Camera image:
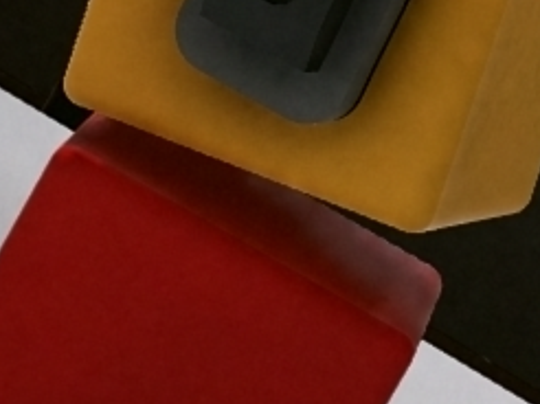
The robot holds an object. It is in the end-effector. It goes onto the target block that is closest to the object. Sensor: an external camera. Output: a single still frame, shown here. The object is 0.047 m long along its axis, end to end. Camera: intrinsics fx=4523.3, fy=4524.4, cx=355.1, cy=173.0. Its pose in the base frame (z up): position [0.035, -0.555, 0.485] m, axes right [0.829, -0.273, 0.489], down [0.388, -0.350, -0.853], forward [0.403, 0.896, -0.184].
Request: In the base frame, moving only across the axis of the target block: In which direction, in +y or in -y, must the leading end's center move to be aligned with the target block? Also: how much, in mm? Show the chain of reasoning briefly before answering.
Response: Move right ≈ -0.6 mm, along [0.92, -0.40, 0.00]
Move away from the camera ≈ -3.9 mm, along [0.40, 0.92, 0.00]
y: -0.6 × -0.4 + -3.9 × 0.92 = -3.3 mm
Answer: -y, 3.3 mm
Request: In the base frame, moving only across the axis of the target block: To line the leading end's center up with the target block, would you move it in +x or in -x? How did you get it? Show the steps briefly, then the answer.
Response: Move right ≈ -0.6 mm, along [0.92, -0.40, 0.00]
Move away from the camera ≈ -3.9 mm, along [0.40, 0.92, 0.00]
x: -0.6 × 0.92 + -3.9 × 0.4 = -2.1 mm
Answer: -x
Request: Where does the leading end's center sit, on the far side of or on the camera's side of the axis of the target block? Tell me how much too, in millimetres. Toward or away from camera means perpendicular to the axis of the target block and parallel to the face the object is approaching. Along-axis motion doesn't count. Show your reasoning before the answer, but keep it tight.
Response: Leading end at (296, 159), target block at (263, 209)
Gap along the axis ≈ 6.5 mm
Pushed straight on, it lands at (270, 206)
Its miss has a component of 6.6 px away from the camera
Scale that way ≈ 1.68 px/mm
Offset = 6.6 / 1.68 = 3.9 mm
Answer: Far side, 3.9 mm
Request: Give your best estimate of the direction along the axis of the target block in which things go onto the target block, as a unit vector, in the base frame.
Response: [0.00, 0.00, -1.00]
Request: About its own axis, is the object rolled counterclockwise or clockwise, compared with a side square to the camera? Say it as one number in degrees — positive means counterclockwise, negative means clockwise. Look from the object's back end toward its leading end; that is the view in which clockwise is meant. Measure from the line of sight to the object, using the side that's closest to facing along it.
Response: -16
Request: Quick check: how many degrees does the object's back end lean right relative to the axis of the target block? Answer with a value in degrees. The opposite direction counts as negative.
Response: -11
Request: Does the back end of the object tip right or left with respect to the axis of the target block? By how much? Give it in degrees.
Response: Left, 11°
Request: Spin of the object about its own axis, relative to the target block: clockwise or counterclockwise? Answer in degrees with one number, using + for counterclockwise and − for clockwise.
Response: -14
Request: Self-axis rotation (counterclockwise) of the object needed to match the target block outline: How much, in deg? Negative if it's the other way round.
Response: +14
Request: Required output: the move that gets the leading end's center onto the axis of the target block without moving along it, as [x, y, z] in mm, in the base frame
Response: [-2.1, -3.4, 0.0]
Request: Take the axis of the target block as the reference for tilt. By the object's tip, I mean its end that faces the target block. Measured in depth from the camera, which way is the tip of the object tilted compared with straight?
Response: Toward the camera
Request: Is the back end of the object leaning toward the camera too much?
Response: No
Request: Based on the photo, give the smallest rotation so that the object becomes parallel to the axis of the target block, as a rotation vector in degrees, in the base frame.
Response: [7, 9, 0]
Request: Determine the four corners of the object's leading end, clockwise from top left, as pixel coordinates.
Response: (54, 98), (186, 87), (525, 217), (418, 239)
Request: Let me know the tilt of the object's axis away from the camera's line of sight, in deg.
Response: 82°
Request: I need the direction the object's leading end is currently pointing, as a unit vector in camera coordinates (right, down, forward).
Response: [-0.32, 0.94, 0.14]
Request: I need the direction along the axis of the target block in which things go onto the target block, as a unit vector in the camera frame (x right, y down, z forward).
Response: [-0.49, 0.85, 0.18]
